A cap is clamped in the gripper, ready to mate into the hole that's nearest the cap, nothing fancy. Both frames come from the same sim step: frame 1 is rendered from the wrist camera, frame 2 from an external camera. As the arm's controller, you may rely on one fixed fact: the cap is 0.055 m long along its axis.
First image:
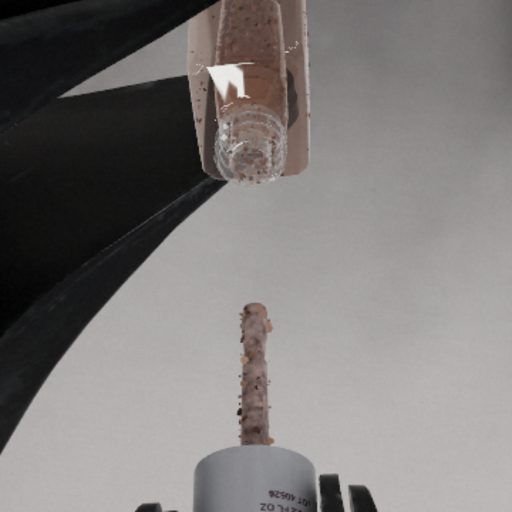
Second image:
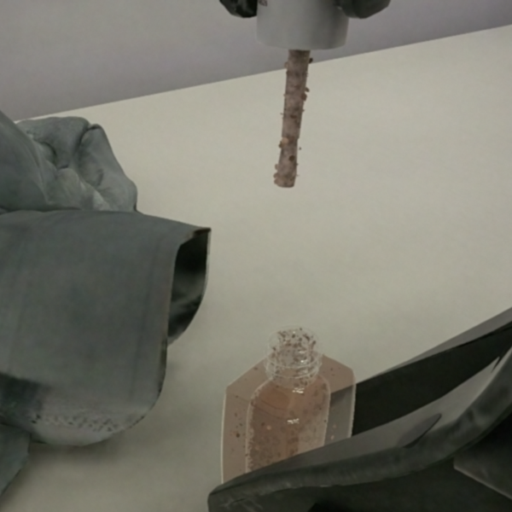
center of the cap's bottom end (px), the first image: [255, 305]
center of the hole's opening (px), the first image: [250, 165]
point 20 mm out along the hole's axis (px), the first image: [251, 254]
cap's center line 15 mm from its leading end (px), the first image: [255, 400]
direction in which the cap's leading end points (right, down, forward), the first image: [-0.02, -0.84, 0.54]
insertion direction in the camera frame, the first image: [-0.03, -0.80, 0.60]
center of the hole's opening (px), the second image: [294, 337]
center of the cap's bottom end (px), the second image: [283, 187]
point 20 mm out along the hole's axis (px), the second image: [300, 251]
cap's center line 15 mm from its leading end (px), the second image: [292, 103]
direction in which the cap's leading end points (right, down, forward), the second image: [-0.02, 0.86, 0.51]
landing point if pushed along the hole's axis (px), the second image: [275, 347]
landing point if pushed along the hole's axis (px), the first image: [253, 138]

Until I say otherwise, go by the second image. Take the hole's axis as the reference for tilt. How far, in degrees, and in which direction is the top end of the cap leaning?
3° to the right

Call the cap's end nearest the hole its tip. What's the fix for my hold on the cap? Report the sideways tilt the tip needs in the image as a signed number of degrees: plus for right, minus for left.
3°

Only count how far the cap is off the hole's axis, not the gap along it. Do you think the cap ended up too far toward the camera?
Yes

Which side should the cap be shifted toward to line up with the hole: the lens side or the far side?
the far side

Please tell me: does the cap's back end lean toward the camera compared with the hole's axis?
no

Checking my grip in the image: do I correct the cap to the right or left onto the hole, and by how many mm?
Right, 4 mm

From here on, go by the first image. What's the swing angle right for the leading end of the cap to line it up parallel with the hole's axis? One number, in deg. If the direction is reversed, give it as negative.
0
